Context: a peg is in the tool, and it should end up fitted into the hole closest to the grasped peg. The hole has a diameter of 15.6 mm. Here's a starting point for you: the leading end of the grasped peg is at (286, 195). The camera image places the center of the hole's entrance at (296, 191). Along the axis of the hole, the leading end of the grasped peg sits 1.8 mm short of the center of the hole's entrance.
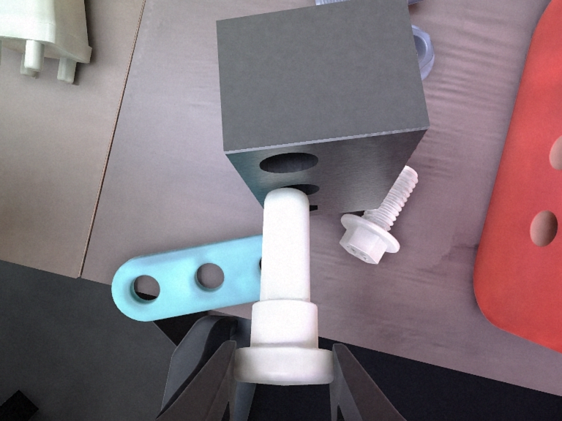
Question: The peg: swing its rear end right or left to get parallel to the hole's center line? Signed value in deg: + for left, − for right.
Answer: -5
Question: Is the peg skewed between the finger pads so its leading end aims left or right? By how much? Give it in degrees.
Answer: Left, 1°
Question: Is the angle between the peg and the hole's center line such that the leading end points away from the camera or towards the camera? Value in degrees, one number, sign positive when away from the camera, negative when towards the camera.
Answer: +13
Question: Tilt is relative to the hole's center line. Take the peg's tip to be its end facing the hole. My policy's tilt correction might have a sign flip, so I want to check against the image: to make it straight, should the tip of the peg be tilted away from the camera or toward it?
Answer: The tip should be tilted toward the camera.
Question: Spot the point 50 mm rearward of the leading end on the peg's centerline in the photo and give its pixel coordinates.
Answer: (283, 359)
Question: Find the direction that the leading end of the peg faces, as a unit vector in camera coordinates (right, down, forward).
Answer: [0.02, -0.91, 0.42]
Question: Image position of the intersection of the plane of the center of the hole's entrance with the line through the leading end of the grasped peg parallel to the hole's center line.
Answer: (286, 189)
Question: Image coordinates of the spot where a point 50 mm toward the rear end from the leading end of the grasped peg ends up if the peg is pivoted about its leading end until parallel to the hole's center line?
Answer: (301, 357)
